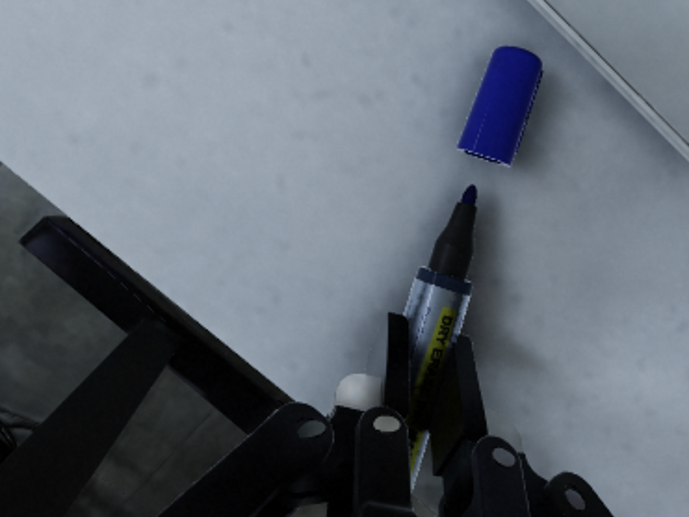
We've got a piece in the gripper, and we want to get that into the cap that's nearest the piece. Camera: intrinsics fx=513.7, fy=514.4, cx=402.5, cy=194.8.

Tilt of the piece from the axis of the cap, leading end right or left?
left
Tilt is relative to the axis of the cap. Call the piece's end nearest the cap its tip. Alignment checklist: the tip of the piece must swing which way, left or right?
right
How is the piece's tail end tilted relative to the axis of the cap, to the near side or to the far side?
near side
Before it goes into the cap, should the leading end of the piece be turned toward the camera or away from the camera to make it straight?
toward
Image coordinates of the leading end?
(473, 184)
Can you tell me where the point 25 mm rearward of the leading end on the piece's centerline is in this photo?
(451, 258)
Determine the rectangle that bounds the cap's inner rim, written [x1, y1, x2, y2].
[462, 150, 503, 164]
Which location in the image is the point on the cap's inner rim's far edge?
(482, 158)
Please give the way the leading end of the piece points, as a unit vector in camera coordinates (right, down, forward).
[0.30, -0.95, 0.09]
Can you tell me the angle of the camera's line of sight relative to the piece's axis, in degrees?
82
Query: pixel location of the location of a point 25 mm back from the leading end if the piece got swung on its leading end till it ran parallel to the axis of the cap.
(448, 256)
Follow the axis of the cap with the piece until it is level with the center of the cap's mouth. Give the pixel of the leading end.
(482, 157)
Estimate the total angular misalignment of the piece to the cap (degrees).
8
